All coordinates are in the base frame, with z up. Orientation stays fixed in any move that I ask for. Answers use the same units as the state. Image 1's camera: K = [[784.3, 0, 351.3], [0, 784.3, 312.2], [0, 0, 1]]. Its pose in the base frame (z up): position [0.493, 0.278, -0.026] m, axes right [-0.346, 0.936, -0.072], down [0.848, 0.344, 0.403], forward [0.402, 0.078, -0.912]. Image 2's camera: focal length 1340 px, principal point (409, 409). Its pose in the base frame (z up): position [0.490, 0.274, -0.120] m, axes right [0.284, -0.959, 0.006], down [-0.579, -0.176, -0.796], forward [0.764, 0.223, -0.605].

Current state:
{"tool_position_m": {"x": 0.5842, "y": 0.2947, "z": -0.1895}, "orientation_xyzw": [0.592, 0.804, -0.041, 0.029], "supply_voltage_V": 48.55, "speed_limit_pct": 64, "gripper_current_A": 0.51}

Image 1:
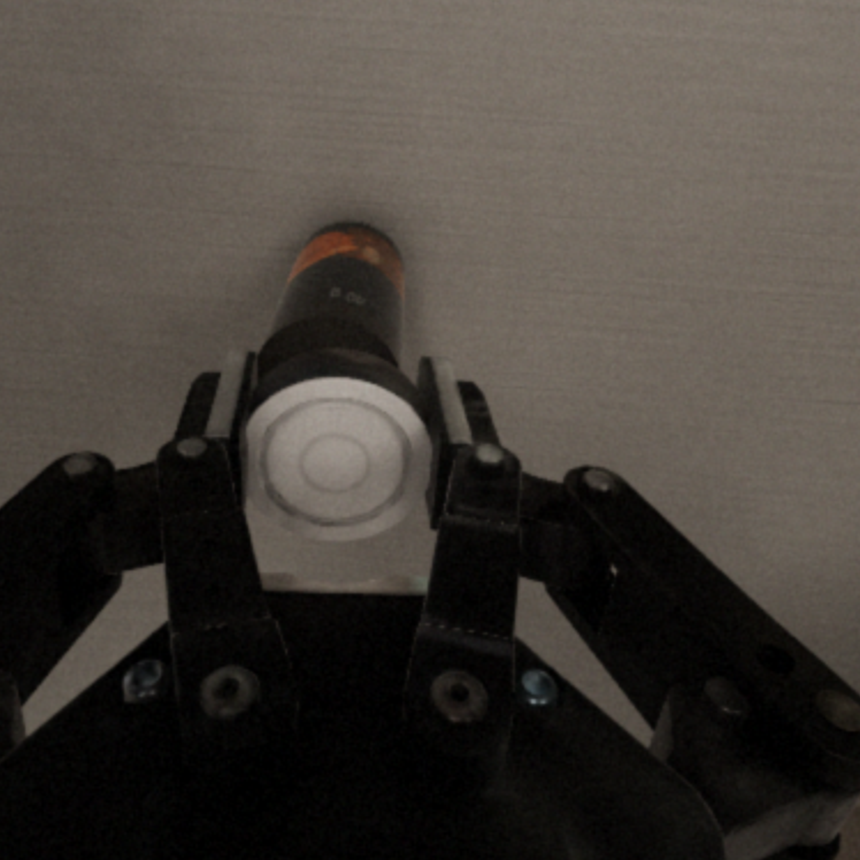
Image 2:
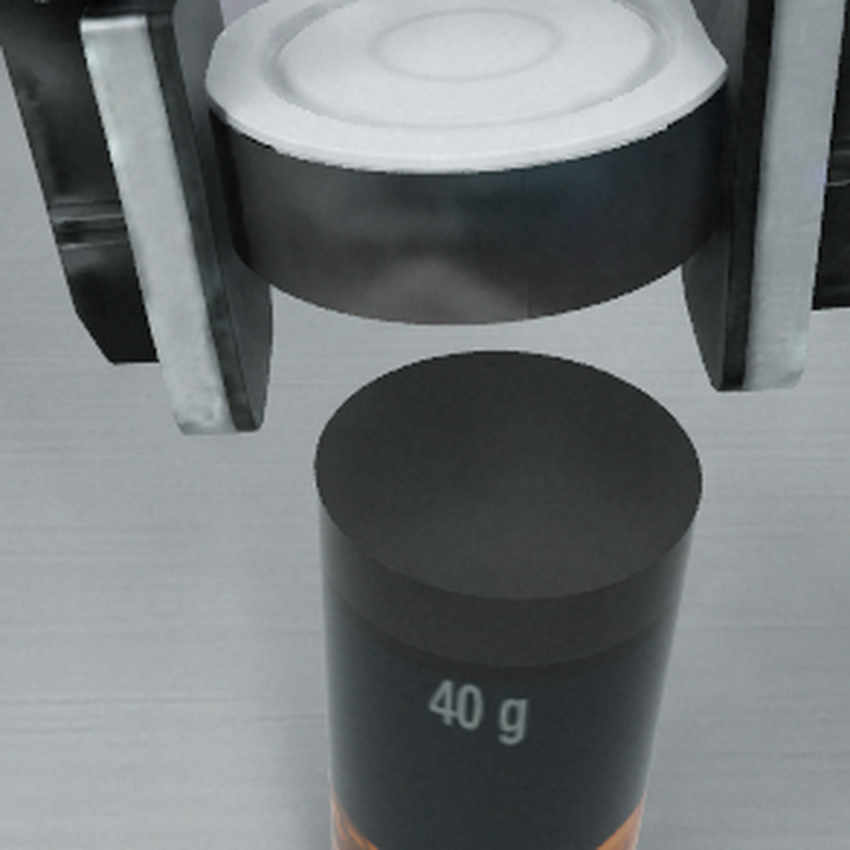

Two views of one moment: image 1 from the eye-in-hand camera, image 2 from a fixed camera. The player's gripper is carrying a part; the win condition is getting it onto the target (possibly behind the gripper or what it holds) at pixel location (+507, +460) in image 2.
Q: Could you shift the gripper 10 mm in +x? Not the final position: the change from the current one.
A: {"x": 0.0100, "y": 0.0000, "z": 0.0000}
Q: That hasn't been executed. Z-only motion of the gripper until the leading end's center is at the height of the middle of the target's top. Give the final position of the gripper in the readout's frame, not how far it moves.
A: {"x": 0.5842, "y": 0.2947, "z": -0.2261}
